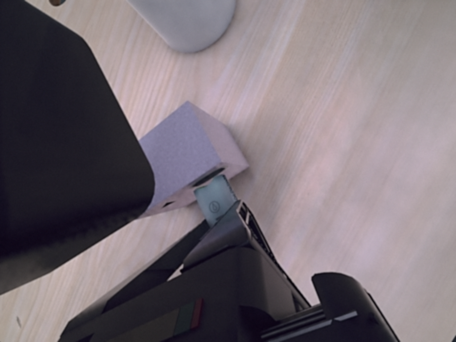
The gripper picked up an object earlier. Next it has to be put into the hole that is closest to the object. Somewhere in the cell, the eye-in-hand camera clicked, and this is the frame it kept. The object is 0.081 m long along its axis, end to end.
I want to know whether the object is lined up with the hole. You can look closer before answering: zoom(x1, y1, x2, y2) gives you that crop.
zoom(140, 130, 240, 230)
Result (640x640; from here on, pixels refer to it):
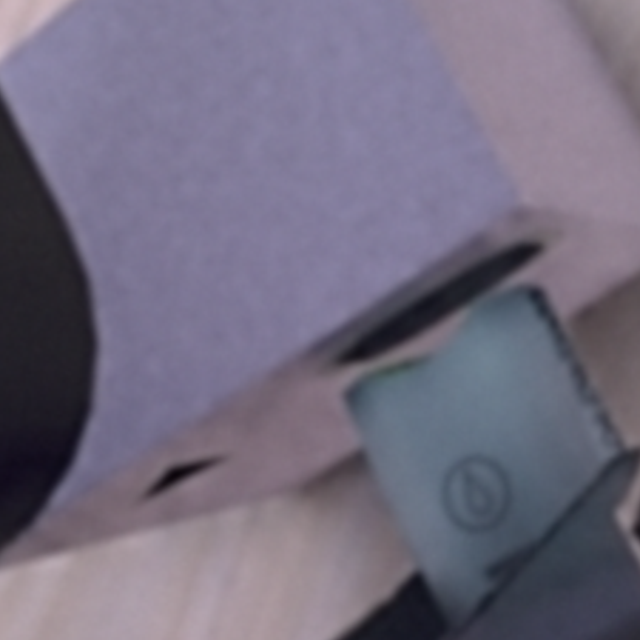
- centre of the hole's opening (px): x=440, y=305
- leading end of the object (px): x=443, y=342
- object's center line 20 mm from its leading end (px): x=524, y=512
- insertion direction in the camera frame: [-0.48, -0.86, 0.20]
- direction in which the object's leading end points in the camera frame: [-0.44, -0.85, 0.28]
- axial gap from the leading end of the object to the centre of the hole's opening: 3.8 mm
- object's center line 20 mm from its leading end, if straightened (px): x=532, y=509
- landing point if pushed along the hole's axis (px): x=426, y=311
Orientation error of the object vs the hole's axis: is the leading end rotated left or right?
right
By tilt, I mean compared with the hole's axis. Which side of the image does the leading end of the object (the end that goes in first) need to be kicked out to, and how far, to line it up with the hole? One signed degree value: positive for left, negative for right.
2.3°
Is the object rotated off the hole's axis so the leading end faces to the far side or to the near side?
far side
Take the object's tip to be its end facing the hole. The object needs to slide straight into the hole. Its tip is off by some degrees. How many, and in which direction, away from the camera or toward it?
4.9 degrees, away from the camera.
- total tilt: 5.4°
